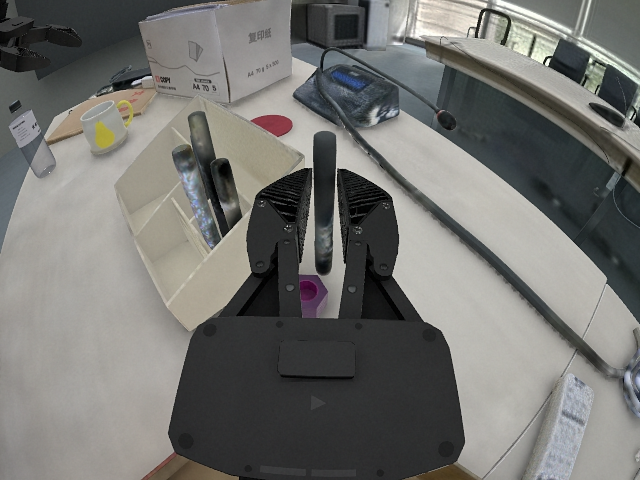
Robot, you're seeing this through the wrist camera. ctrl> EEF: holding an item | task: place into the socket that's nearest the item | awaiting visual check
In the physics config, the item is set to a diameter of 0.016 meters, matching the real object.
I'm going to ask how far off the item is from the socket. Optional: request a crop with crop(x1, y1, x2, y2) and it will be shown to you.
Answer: crop(260, 210, 360, 310)
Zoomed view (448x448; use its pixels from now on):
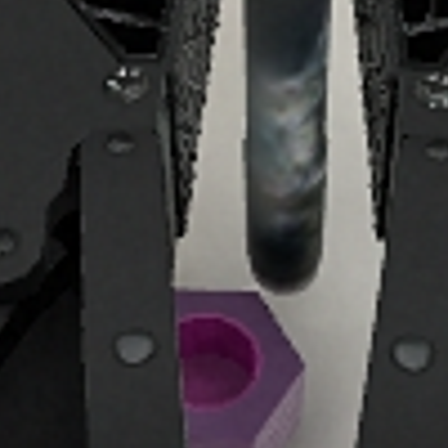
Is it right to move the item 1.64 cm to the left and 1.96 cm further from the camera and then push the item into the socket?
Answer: No. That move goes the wrong way. Shift the item 1.64 cm to the left and 1.96 cm nearer to the camera. Then push it straight in.
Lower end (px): [284, 269]
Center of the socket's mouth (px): [205, 360]
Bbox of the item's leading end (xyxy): [250, 242, 318, 297]
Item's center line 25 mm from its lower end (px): [285, 198]
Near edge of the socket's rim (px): [204, 406]
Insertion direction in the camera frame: [-0.02, 0.64, 0.77]
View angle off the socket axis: 30°
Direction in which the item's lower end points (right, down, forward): [0.00, 0.64, 0.77]
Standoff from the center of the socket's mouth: 0.50 cm
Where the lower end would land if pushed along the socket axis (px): [283, 282]
